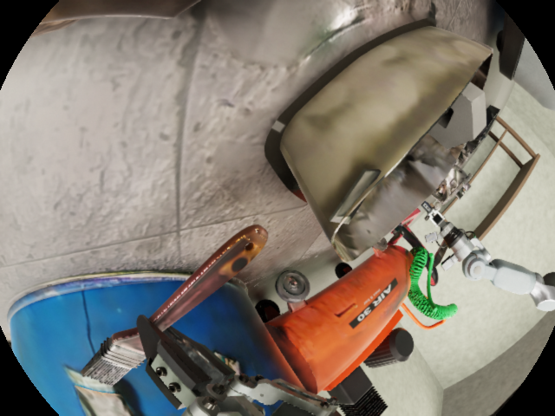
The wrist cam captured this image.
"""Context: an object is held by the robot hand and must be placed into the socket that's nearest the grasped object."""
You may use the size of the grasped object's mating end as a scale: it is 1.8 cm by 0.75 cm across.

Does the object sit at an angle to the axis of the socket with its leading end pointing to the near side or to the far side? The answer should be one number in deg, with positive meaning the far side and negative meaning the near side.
4

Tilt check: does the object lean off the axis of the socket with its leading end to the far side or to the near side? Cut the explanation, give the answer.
far side

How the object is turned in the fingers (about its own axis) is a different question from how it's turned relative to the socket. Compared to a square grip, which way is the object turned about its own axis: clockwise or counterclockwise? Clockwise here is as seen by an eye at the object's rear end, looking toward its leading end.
counterclockwise

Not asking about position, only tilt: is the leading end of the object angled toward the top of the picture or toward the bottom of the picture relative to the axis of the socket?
up

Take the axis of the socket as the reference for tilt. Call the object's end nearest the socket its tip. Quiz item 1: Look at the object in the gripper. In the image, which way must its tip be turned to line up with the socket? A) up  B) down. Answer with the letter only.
B

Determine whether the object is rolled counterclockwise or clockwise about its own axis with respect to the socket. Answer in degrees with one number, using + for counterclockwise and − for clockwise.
22

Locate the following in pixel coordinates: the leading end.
(264, 228)

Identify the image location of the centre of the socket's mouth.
(444, 116)

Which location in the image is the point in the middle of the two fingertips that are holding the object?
(146, 318)

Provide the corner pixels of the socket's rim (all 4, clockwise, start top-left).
(443, 102), (454, 110), (445, 129), (435, 121)

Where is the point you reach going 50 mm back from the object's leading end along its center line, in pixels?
(198, 287)

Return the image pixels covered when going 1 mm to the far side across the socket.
0.8

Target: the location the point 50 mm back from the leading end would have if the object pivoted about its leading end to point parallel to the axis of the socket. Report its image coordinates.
(190, 272)

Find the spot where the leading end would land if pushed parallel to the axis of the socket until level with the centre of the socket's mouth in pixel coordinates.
(444, 116)

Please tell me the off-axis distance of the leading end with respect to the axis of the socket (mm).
0.2 mm
